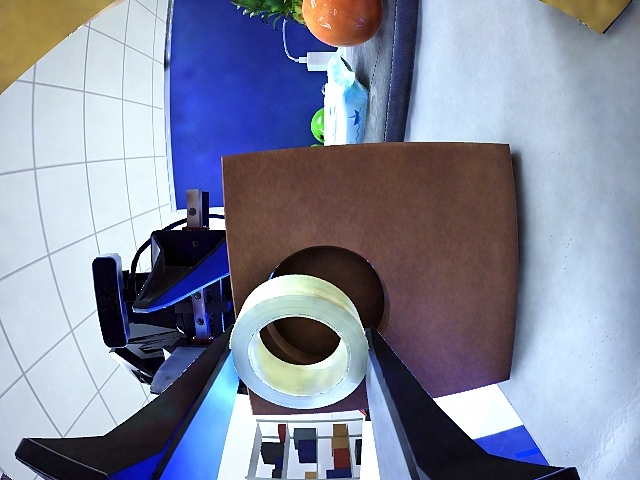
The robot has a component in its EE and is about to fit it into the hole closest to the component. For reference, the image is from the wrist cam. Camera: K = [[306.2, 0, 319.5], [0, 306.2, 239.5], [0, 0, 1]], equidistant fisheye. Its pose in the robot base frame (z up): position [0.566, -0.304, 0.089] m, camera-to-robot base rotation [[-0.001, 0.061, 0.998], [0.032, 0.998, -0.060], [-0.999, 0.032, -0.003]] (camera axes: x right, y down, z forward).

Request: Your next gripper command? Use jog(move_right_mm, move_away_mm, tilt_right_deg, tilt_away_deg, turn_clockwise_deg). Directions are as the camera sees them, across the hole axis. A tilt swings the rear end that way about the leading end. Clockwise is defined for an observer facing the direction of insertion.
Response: jog(9.5, -7.6, -1, -10, 0)
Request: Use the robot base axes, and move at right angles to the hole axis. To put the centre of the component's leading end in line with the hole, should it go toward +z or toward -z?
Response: -z
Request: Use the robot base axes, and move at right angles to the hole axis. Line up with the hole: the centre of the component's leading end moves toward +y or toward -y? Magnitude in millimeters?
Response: -y, 6.8 mm
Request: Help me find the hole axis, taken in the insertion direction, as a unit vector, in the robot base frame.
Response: [0.99, -0.11, 0.00]
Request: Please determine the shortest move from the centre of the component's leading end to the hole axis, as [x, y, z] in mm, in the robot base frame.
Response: [-0.8, -6.8, -10.1]
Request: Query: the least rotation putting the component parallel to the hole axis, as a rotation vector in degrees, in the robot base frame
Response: [0, 0, 10]
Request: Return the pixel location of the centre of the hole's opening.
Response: (326, 310)
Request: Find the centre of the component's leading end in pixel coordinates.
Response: (300, 331)
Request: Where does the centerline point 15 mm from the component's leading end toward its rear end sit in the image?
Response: (298, 354)
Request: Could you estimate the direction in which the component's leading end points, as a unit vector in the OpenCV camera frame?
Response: [-0.02, -0.23, 0.97]
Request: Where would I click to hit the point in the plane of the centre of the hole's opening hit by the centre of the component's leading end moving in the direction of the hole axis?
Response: (300, 327)
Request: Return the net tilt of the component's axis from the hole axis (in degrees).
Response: 10°
